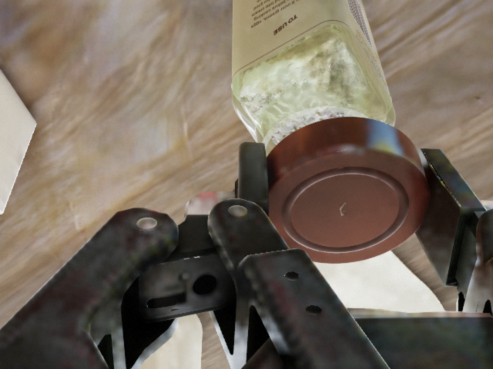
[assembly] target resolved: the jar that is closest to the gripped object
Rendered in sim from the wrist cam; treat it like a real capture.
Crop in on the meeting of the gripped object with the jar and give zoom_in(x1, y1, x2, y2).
zoom_in(170, 70, 430, 330)
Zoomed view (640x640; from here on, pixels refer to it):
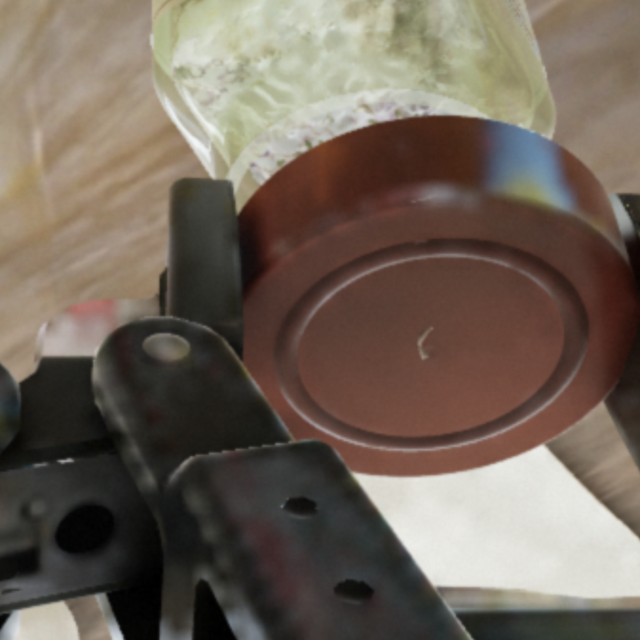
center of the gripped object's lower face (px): [416, 270]
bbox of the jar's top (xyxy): [216, 89, 533, 323]
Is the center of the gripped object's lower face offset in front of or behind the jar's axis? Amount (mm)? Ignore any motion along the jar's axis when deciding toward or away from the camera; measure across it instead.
4 mm in front
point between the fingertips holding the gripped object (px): [403, 261]
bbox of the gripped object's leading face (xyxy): [219, 115, 616, 398]
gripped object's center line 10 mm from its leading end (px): [426, 336]
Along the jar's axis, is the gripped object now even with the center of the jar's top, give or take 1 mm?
no
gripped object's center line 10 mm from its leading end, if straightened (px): [427, 335]
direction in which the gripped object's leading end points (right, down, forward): [-0.01, -0.71, 0.70]
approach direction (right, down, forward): [-0.01, -0.71, 0.71]
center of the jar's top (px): [374, 215]
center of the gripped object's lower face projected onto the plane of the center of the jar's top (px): [401, 187]
